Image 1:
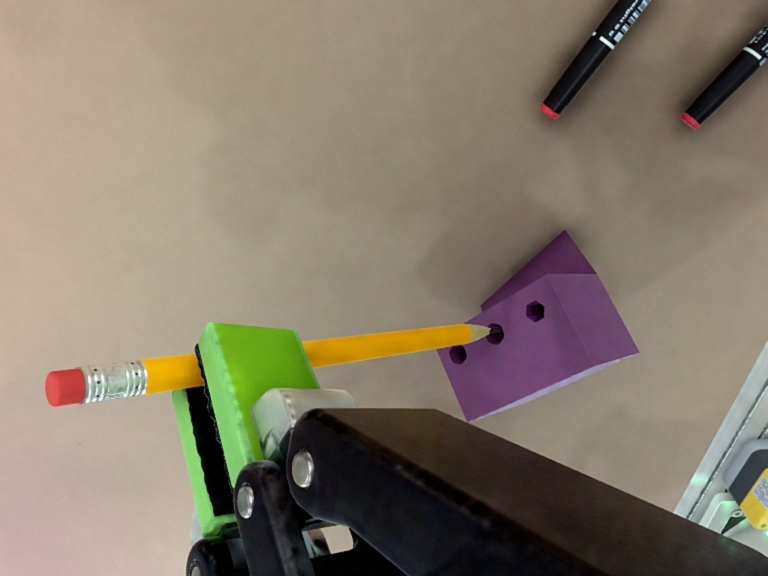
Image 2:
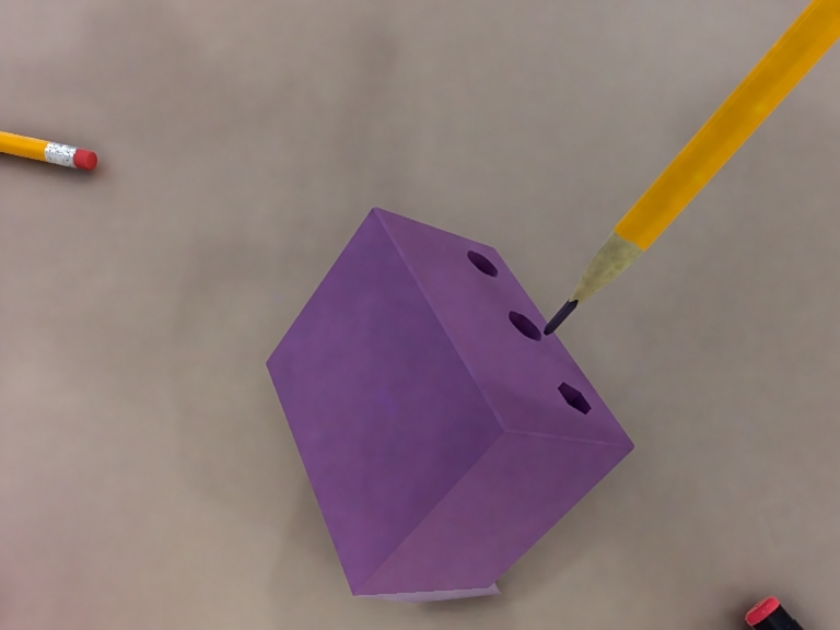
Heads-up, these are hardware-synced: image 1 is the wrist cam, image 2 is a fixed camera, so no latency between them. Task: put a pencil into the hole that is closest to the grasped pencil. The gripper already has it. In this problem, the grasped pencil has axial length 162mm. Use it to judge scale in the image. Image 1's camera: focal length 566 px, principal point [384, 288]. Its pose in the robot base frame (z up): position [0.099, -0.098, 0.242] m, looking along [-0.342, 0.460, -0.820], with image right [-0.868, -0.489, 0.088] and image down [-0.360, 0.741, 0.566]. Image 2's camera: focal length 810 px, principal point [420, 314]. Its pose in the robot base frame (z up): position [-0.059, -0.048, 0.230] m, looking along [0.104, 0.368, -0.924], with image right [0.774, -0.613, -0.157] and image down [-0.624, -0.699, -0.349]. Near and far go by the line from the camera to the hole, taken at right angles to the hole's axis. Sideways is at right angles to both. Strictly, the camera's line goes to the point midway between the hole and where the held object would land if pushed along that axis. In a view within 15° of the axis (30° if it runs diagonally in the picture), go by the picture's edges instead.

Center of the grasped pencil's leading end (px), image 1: [500, 328]
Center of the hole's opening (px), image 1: [494, 334]
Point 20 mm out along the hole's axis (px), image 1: [466, 338]
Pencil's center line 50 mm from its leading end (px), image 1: [423, 339]
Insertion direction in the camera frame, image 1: [0.67, -0.02, 0.74]
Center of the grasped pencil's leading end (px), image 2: [545, 334]
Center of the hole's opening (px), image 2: [525, 325]
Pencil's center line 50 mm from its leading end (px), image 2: [718, 138]
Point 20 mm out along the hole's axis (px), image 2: [586, 255]
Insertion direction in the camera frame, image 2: [-0.56, 0.71, 0.43]
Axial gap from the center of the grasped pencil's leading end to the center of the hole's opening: 2.7 mm
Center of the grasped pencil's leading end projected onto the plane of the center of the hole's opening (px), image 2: [536, 343]
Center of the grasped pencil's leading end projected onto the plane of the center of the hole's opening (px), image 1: [504, 328]
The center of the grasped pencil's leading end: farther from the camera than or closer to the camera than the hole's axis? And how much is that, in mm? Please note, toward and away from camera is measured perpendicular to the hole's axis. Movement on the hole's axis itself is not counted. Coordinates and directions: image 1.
Closer, 5.0 mm
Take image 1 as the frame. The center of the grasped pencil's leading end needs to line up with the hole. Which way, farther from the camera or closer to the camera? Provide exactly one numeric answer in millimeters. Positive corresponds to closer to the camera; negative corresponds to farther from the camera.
-5.0
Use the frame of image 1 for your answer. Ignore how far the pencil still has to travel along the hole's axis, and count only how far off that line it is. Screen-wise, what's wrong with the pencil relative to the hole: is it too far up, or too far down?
It's too far up on the screen.
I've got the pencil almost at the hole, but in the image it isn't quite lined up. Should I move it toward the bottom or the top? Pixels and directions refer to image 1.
bottom
